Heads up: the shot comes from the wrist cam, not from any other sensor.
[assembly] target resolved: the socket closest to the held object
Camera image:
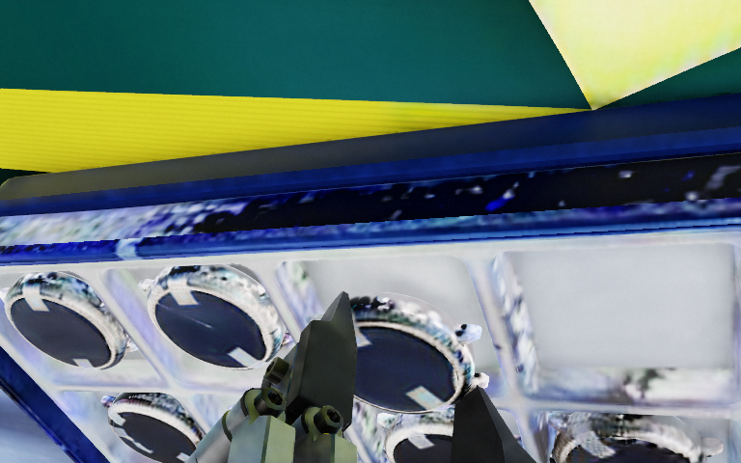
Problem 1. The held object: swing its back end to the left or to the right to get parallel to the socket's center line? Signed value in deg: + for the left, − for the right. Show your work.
Leading end at [400, 338]
10 mm back along its center line: [392, 365]
If it were straight, that would be at [391, 366]
The difference has a component of 0.6 px to the right
At about 3.59 px/mm, that's 0.6 / 3.59 = 0.2 mm
Its back end leans asin(0.2 / 10) = 1° that way, so its leading end points to the left
=> 1
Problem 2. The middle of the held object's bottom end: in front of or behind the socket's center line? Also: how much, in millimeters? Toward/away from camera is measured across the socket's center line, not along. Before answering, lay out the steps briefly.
Leading end at [400, 338], socket at [393, 332]
Gap along the axis ≈ 0.8 mm
Pushed straight in, it lands at [400, 336]
Its miss has a component of 0.9 px away from the viewer
Scale that way ≈ 2.08 px/mm
Offset = 0.9 / 2.08 = 0.4 mm
=> 0.4 mm behind
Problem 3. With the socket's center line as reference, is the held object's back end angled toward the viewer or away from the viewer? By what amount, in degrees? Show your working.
Leading end at [400, 338]
10 mm back along its center line: [392, 365]
If it were straight, that would be at [391, 366]
The difference has a component of 0.4 px toward the viewer
At about 2.04 px/mm, that's 0.4 / 2.04 = 0.2 mm
Its back end leans asin(0.2 / 10) = 1° that way, so its leading end points away from the viewer
=> 1 degree toward
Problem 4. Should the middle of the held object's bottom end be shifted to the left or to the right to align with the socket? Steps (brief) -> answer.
Leading end at [400, 338], socket at [393, 332]
Gap along the axis ≈ 0.8 mm
Pushed straight in, it lands at [400, 336]
Its miss has a component of 8.5 px to the right
Scale that way ≈ 3.46 px/mm
Offset = 8.5 / 3.46 = 2.5 mm
=> Left
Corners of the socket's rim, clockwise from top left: [267, 261], [464, 253], [510, 399], [338, 392]
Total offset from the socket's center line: 2.5 mm
